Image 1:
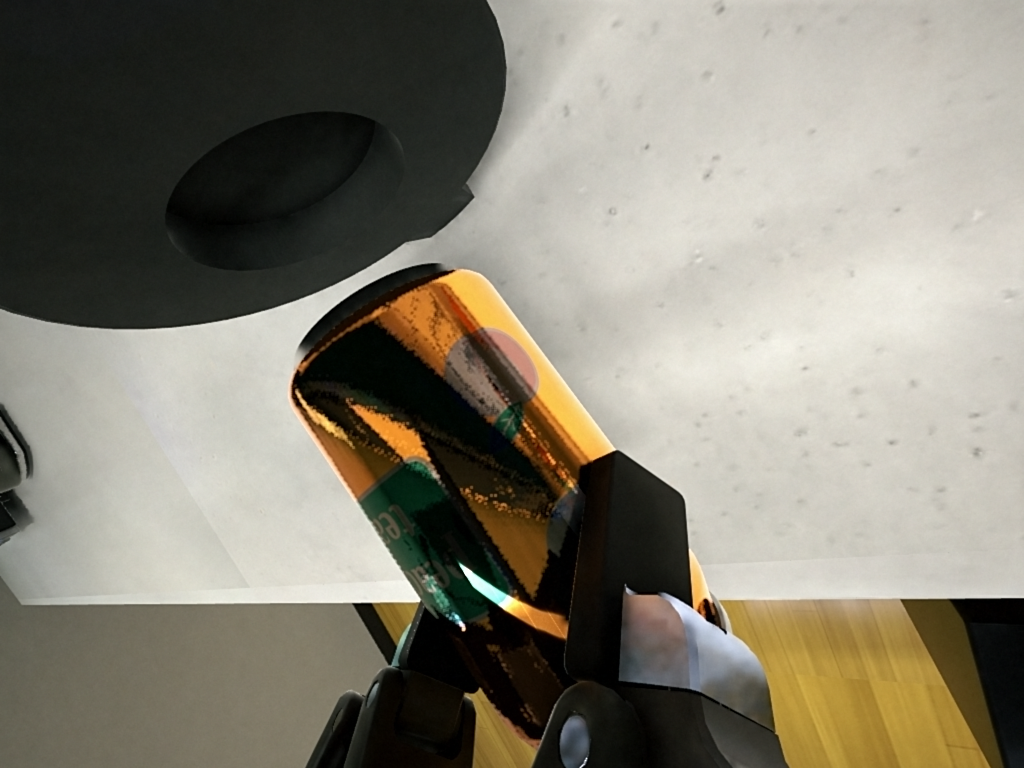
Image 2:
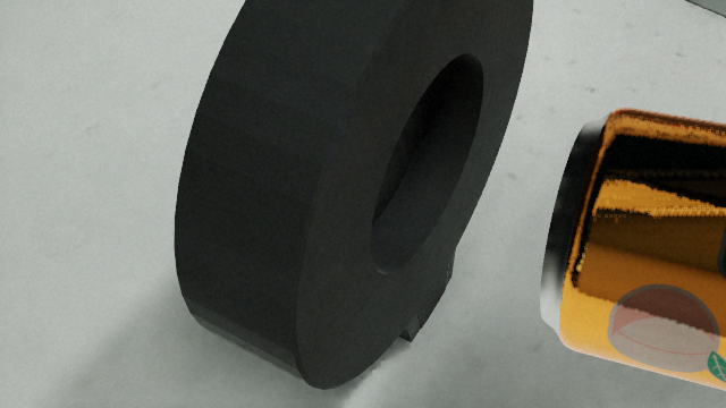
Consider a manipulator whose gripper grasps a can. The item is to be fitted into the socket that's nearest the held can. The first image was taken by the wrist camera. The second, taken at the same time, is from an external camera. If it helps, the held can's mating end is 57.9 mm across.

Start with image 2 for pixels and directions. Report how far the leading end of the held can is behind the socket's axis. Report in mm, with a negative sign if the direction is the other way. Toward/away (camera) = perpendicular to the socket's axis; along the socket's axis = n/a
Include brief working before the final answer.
Image 2: leading end at (566, 221), socket at (430, 166)
Image 1: leading end at (384, 325), socket at (303, 205)
Let g be the gap along the axis, d the offset away from image 2's camera, and s the offset downward in image 2
s ≈ -0.1 mm
In image 2 it looks 34.7 mm out along the axis: 0.95 g + 0.3 d = 34.7
In image 1 it looks 1.1 mm across the axis (right is positive): 0.97 d - 0.25 s = 1.1
Solving: g = 36.2 mm, d = 1.1 mm
Answer: 1.1
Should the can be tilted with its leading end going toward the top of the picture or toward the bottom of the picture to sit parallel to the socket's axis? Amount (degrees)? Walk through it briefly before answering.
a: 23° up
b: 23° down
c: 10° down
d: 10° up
Leading end at (566, 221)
30 mm back along its center line: (698, 250)
If it were straight, that would be at (690, 273)
The difference has a component of 23.8 px toward the top of the picture
At about 4.45 px/mm, that's 23.8 / 4.45 = 5.3 mm
Its tail end leans asin(5.3 / 30) = 10° that way, so its leading end points toward the bottom of the picture
Answer: d
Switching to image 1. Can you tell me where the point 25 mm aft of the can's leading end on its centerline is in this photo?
(438, 402)
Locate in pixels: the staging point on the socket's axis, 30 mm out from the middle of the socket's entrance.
(368, 307)
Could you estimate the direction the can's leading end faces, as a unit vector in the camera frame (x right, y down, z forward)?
[-0.59, -0.80, 0.08]
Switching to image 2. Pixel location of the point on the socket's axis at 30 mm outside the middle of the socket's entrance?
(541, 212)
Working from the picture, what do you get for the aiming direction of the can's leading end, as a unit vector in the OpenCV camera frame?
[-0.91, -0.21, 0.35]
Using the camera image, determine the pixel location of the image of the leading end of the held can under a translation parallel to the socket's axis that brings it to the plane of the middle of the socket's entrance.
(431, 166)
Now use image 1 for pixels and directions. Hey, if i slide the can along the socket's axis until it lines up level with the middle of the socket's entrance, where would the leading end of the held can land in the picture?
(307, 204)
